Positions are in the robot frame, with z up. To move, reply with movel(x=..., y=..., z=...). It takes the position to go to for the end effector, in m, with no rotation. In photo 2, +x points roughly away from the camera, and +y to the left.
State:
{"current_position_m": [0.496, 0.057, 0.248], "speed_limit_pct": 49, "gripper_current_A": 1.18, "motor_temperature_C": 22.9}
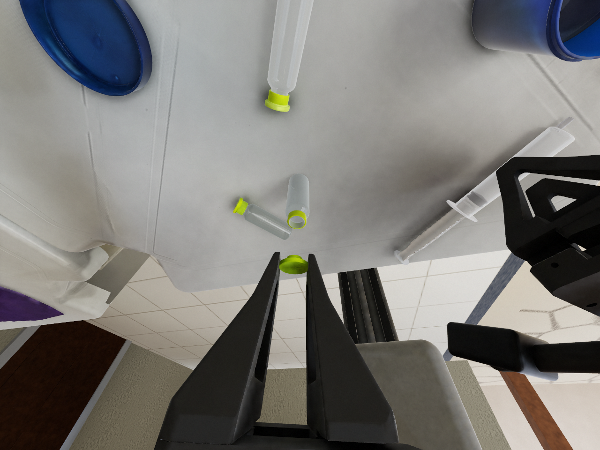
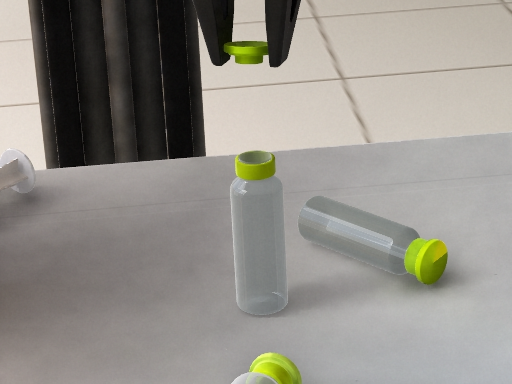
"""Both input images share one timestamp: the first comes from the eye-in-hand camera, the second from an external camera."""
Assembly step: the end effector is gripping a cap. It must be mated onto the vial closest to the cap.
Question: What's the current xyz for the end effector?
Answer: [0.496, 0.057, 0.248]
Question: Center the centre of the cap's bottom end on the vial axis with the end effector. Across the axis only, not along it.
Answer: movel(x=0.499, y=0.056, z=0.248)
